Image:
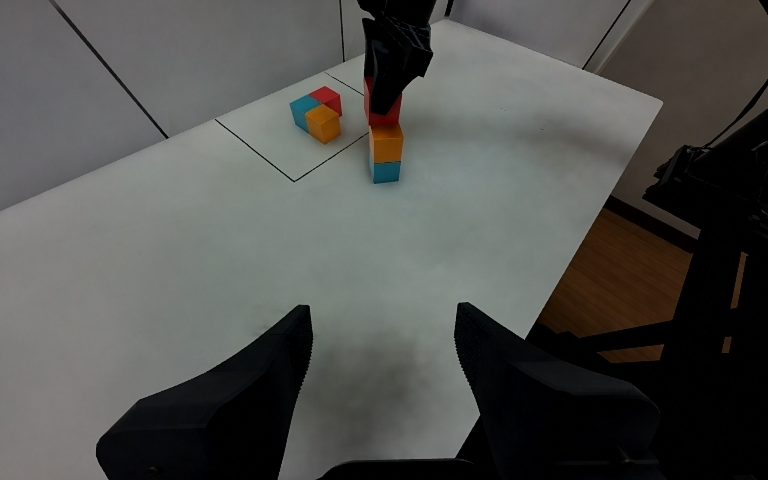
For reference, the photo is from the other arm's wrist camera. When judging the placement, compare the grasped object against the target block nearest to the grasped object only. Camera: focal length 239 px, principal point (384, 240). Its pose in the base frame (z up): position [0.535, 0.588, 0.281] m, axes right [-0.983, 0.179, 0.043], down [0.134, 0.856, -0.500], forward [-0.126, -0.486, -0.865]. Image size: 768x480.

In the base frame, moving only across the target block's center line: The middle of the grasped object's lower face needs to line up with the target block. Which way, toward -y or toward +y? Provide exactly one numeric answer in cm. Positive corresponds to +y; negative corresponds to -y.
+2.19

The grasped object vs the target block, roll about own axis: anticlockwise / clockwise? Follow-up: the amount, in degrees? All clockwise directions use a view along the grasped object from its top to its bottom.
Anticlockwise, 1°

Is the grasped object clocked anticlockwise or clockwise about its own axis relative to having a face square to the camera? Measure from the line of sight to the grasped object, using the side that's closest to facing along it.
Anticlockwise

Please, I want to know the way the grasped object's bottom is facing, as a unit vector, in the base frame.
[0.05, 0.02, -1.00]

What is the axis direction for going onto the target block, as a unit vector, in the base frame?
[0.00, 0.00, -1.00]

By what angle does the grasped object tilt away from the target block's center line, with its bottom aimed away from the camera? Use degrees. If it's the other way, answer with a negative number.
-2

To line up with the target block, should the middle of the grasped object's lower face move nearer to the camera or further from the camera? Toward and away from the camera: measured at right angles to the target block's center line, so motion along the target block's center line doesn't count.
Nearer

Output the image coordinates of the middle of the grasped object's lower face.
(380, 116)

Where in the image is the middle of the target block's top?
(386, 128)

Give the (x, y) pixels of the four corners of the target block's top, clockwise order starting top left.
(368, 120), (397, 118), (404, 137), (373, 139)

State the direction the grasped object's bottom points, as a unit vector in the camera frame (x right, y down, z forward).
[-0.09, 0.52, 0.85]

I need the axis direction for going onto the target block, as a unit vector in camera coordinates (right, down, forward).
[-0.04, 0.50, 0.87]

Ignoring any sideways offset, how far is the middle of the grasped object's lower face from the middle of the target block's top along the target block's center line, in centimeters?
0.36 cm

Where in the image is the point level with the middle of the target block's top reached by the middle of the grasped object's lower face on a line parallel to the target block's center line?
(380, 118)
